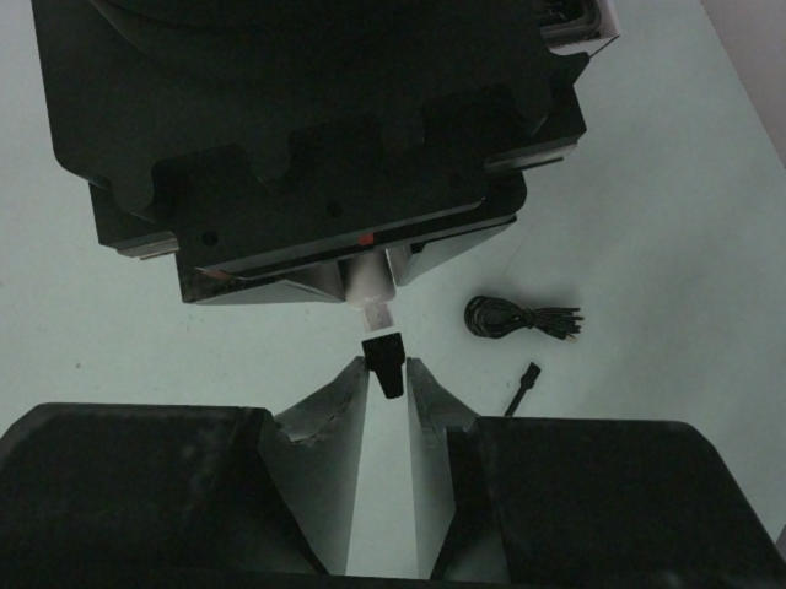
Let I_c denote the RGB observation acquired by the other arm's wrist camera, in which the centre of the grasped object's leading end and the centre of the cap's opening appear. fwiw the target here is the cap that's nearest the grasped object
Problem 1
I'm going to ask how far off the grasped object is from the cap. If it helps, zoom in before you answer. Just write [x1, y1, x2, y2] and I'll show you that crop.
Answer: [300, 230, 430, 360]
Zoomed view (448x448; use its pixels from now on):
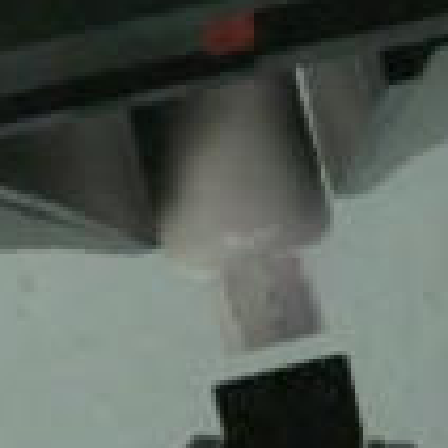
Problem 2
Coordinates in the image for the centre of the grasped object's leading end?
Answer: (277, 344)
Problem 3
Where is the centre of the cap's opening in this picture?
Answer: (278, 368)
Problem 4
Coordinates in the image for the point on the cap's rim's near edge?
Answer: (278, 369)
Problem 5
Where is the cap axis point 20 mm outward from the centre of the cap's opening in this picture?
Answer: (238, 199)
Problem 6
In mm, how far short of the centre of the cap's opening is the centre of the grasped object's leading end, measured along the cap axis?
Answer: 2.7 mm
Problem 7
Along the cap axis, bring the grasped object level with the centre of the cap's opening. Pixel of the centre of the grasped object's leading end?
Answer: (282, 367)
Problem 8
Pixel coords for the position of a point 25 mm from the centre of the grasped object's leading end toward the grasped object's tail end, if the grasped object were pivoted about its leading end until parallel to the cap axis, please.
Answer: (227, 134)
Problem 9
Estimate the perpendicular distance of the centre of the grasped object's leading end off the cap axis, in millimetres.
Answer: 0.6 mm
